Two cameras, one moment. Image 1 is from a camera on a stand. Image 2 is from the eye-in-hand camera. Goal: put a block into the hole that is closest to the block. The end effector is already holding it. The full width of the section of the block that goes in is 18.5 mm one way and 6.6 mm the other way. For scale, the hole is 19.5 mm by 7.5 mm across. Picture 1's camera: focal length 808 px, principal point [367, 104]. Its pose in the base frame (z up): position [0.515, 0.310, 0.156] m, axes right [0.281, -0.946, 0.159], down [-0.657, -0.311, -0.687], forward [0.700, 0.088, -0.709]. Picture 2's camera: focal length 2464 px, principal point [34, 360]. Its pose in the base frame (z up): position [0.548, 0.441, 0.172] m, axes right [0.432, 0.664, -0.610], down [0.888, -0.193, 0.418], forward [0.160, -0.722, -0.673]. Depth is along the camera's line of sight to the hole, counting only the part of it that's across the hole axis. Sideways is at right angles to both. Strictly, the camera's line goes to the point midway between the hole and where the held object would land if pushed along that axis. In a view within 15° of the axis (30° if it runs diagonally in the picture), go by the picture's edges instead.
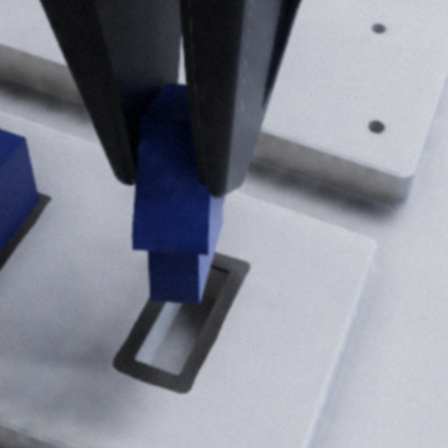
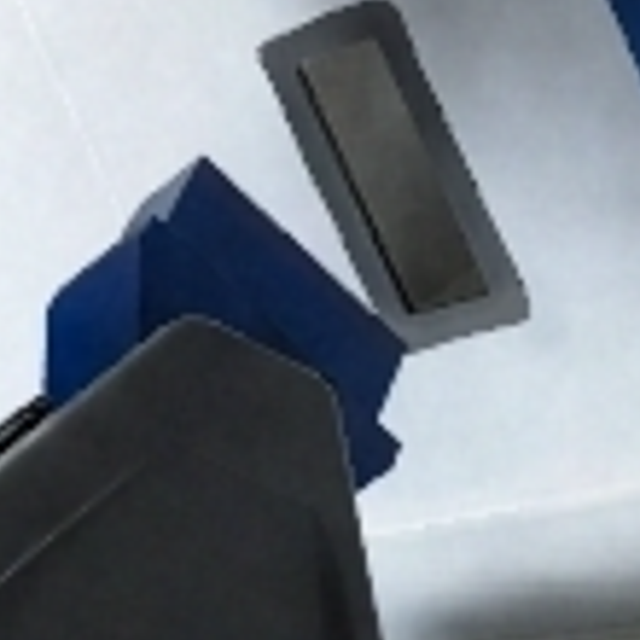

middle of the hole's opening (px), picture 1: [184, 313]
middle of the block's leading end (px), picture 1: [189, 259]
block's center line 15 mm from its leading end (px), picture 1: [186, 171]
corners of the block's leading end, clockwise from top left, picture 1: [179, 219], [222, 222], [199, 304], [150, 300]
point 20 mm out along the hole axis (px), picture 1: [184, 240]
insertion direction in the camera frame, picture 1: [-0.16, 0.69, 0.71]
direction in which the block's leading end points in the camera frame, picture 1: [-0.08, 0.88, 0.46]
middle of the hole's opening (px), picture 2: [391, 180]
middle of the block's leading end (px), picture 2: [273, 275]
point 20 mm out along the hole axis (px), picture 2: [228, 297]
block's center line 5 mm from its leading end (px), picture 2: [250, 321]
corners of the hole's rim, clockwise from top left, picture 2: [291, 66], [375, 34], [492, 295], [407, 318]
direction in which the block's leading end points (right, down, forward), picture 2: [0.35, -0.61, 0.70]
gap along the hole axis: 14.8 mm
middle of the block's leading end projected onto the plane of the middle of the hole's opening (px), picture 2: [390, 190]
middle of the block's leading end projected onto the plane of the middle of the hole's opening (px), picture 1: [188, 310]

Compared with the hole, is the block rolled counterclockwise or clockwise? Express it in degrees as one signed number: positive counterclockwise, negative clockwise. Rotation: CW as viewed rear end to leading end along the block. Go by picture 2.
+14

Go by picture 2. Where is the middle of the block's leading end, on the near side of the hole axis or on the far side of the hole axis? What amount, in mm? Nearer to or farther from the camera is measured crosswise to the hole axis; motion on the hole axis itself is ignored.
0.6 mm to the far side

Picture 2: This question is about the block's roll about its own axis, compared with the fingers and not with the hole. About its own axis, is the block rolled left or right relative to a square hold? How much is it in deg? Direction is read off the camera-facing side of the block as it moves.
6° left

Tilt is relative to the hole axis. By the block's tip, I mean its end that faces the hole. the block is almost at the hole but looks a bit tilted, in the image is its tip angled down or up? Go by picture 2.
its tip is angled up.

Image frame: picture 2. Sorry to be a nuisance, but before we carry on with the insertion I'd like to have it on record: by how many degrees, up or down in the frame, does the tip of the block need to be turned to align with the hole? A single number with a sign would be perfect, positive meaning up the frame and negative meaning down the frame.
-18°

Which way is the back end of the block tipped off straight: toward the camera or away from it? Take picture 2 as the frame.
The back end is tipped toward the camera.

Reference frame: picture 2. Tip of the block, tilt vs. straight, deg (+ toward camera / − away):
-5°

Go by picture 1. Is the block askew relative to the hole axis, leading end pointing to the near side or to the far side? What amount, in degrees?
19° to the near side

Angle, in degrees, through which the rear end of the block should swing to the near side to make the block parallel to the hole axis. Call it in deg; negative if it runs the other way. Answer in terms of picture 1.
+19

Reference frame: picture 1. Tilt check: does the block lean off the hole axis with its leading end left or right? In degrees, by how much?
1° right

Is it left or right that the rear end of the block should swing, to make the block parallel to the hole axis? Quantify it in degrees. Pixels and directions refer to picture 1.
1° right
